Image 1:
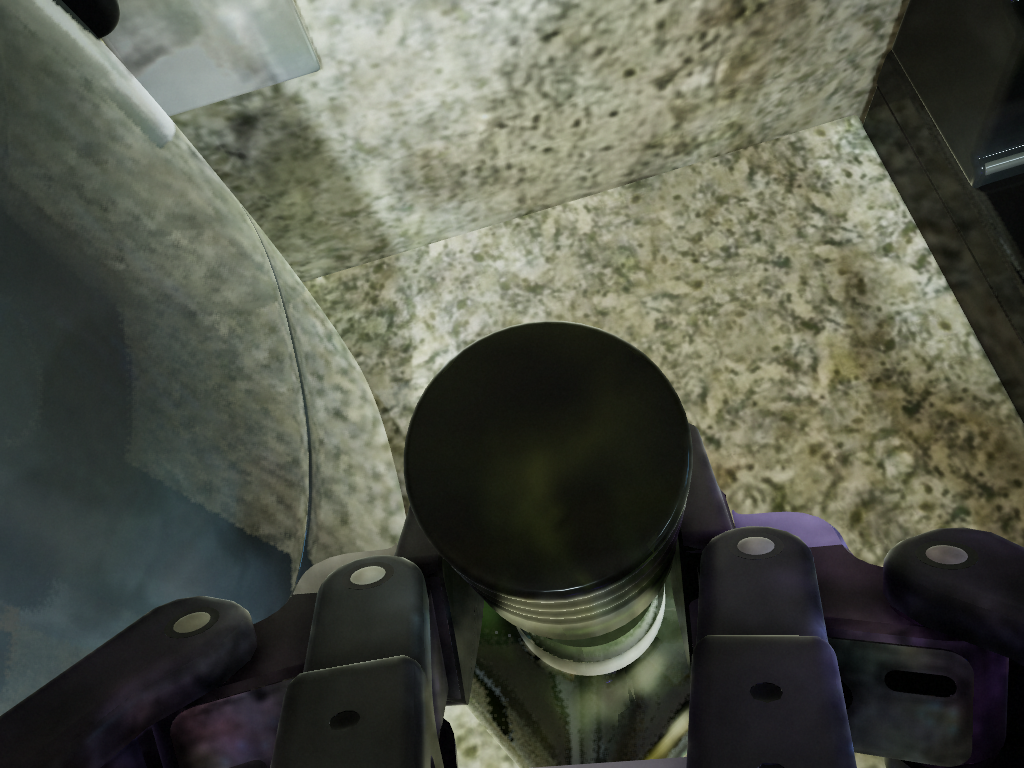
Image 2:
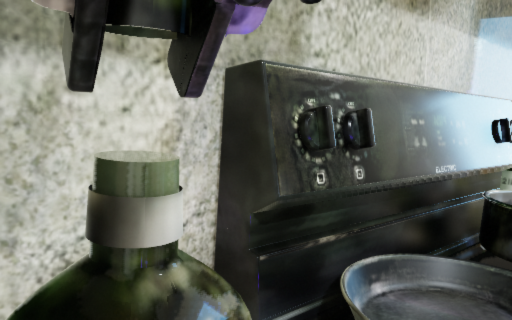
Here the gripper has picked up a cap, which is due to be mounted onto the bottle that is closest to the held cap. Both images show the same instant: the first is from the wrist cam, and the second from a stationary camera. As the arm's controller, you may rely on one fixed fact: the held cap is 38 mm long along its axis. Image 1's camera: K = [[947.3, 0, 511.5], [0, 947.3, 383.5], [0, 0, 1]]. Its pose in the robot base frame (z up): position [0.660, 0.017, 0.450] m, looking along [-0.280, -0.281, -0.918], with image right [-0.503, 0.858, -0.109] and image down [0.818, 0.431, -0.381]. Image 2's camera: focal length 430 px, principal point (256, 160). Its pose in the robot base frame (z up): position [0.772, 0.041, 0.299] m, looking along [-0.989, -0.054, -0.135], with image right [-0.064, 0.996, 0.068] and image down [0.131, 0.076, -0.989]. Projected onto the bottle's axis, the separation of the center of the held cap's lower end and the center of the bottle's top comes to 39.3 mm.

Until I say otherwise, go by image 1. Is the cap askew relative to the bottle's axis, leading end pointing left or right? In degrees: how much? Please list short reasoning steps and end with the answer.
Leading end at (567, 528)
30 mm back along its center line: (550, 470)
If it were straight, that would be at (553, 464)
The difference has a component of 2.6 px left
At about 8.9 px/mm, that's 2.6 / 8.9 = 0.3 mm
Its top leans asin(0.3 / 30) = 1° that way, so its leading end points right
Answer: right, 1°

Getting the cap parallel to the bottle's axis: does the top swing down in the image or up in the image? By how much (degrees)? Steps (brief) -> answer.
Leading end at (567, 528)
30 mm back along its center line: (550, 470)
If it were straight, that would be at (553, 464)
The difference has a component of 5.9 px down in the image
At about 8.53 px/mm, that's 5.9 / 8.53 = 0.7 mm
Its top leans asin(0.7 / 30) = 1° that way, so its leading end points up in the image
Answer: up, 1°

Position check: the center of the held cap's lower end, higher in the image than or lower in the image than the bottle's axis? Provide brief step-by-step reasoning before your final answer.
Leading end at (567, 528), bottle at (581, 569)
Gap along the axis ≈ 39.3 mm
Pushed straight on, it lands at (579, 581)
Its miss has a component of 11.9 px down in the image
Scale that way ≈ 5.57 px/mm
Offset = 11.9 / 5.57 = 2.1 mm
Answer: lower
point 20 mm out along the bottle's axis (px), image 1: (576, 544)
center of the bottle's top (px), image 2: (137, 155)
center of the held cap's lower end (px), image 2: (141, 32)
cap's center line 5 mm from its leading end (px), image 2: (142, 16)
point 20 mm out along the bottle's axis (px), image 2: (139, 94)
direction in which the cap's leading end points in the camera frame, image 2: [-0.07, 0.98, 0.16]
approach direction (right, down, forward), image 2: [-0.07, 0.99, 0.14]
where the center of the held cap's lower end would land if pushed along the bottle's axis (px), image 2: (137, 156)

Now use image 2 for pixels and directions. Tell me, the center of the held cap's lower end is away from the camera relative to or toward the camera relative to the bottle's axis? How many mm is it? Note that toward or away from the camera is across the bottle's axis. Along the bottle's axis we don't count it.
toward, 2.2 mm
